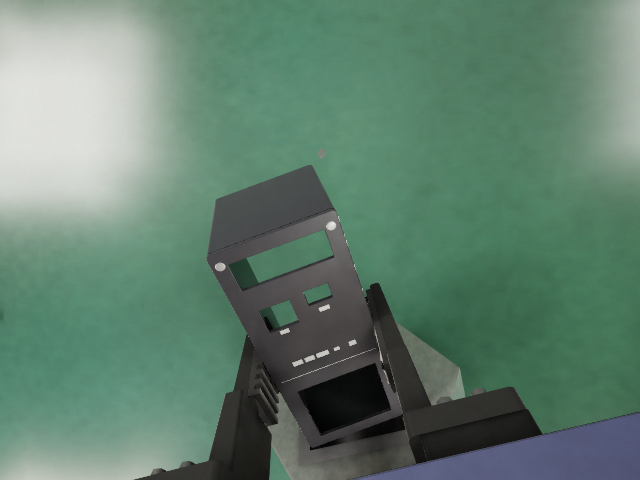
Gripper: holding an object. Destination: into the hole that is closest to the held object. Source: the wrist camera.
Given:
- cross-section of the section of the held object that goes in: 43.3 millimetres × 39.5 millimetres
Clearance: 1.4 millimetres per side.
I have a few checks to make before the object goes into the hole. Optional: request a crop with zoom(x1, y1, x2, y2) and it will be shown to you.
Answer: zoom(120, 100, 500, 480)
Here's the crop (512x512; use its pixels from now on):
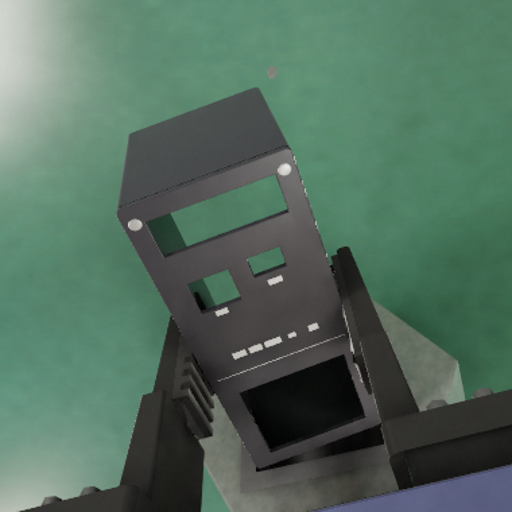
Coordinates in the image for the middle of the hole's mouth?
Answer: (314, 393)
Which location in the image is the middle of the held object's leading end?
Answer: (303, 389)
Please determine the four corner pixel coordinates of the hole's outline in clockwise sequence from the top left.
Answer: (254, 354), (363, 327), (391, 442), (256, 472)
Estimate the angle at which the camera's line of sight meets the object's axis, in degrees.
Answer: 40.3 degrees
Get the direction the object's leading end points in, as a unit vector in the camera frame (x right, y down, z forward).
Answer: [0.30, 0.82, 0.49]
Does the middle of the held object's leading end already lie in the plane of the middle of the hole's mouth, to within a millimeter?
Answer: no
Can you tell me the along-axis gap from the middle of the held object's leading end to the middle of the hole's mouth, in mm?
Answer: 4.5 mm
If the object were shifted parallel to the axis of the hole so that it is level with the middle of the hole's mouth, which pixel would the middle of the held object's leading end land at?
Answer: (307, 397)
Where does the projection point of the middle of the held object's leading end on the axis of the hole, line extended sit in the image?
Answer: (311, 384)
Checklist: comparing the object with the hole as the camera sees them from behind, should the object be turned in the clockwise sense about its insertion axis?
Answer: Yes
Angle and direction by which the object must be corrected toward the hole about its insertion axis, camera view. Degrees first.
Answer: 8.5° clockwise
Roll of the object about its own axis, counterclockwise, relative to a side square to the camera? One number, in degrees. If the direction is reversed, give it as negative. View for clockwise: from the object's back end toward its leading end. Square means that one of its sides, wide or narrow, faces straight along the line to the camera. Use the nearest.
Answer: -5.8
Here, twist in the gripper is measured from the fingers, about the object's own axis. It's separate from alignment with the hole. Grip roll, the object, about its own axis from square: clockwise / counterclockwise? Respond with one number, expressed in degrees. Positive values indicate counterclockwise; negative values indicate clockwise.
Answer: 7.3
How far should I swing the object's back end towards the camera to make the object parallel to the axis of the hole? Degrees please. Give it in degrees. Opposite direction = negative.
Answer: 1.0
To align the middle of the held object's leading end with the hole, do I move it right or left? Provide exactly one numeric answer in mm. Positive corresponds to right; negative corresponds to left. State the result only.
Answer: 2.9
